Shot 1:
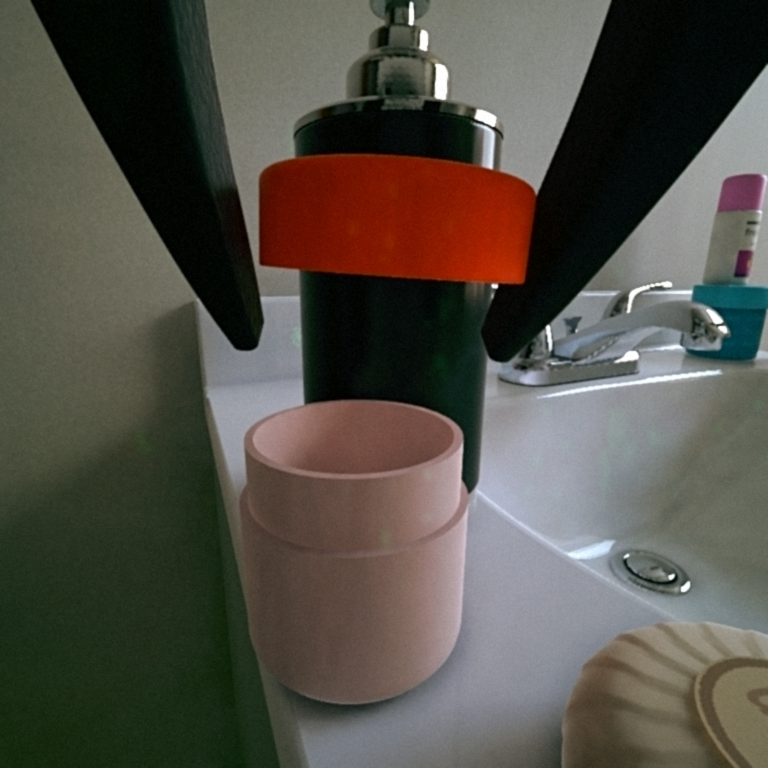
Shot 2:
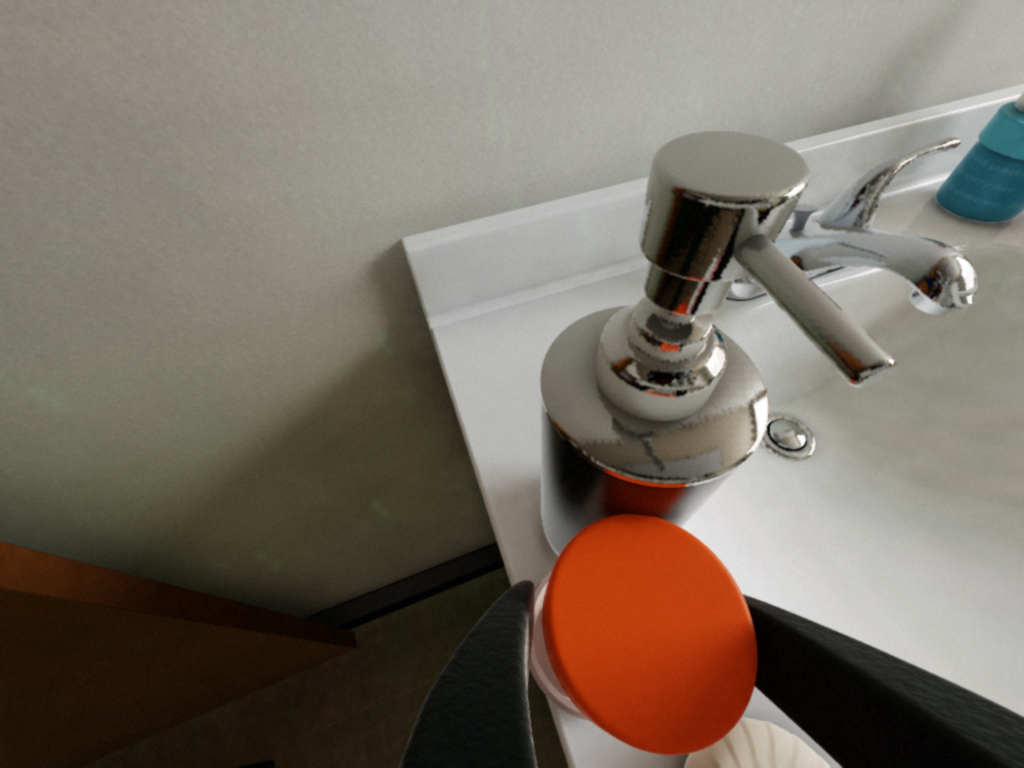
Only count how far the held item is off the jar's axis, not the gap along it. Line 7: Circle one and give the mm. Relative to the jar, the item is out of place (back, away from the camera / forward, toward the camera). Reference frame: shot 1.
Forward, toward the camera, 1 mm
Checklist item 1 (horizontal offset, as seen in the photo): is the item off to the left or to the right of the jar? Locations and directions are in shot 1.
Right
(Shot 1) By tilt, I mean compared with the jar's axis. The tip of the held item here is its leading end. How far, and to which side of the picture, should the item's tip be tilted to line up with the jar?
3.2° to the right
